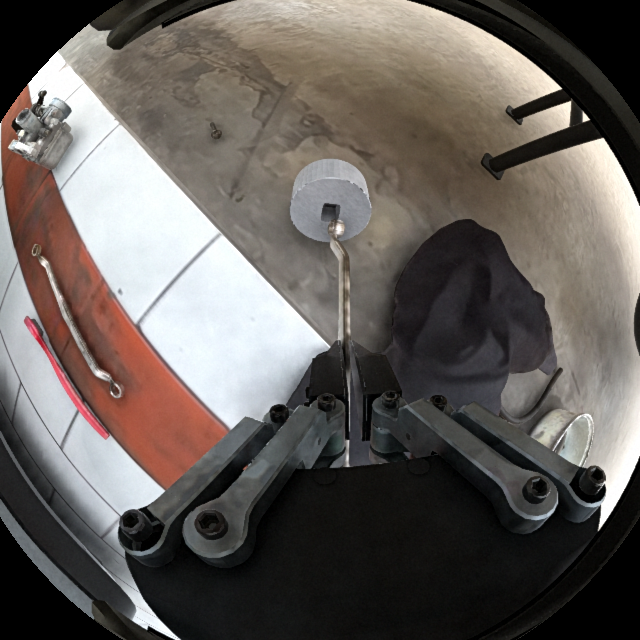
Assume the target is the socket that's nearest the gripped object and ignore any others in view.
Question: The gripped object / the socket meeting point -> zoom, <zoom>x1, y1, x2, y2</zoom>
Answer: <zoom>290, 170, 390, 270</zoom>
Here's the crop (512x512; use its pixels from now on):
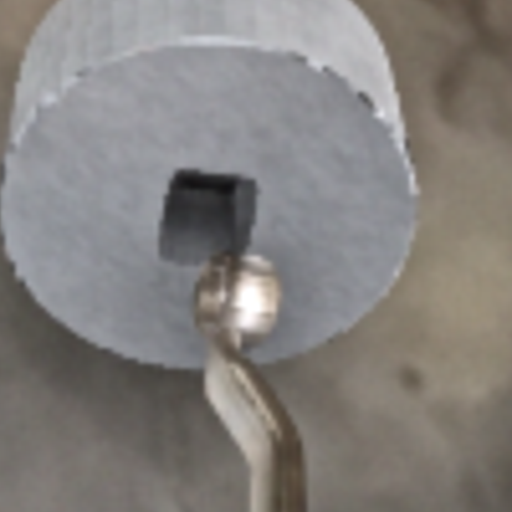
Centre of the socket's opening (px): [207, 221]
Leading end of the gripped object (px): [232, 260]
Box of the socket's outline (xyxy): [154, 167, 263, 271]
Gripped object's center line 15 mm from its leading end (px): [234, 363]
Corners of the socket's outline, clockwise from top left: [170, 167], [263, 179], [242, 271], [154, 261]
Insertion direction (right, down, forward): [0.02, -0.86, 0.50]
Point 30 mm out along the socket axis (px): [209, 380]
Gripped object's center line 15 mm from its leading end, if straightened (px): [235, 340]
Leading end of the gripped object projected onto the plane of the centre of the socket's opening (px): [230, 219]
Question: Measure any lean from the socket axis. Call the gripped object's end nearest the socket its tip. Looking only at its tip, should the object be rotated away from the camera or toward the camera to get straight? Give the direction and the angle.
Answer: Away from the camera, 16°
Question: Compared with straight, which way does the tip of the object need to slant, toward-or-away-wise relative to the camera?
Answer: Away from the camera
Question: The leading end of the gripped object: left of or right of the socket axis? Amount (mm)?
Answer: Right, 2.9 mm
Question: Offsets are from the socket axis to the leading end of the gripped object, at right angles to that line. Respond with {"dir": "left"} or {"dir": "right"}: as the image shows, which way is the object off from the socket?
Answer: {"dir": "right"}
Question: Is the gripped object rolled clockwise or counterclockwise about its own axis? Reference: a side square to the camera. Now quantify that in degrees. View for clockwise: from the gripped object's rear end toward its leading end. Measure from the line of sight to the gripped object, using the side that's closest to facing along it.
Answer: Clockwise, 27 deg
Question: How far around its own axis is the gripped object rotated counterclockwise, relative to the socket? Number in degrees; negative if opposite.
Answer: -16
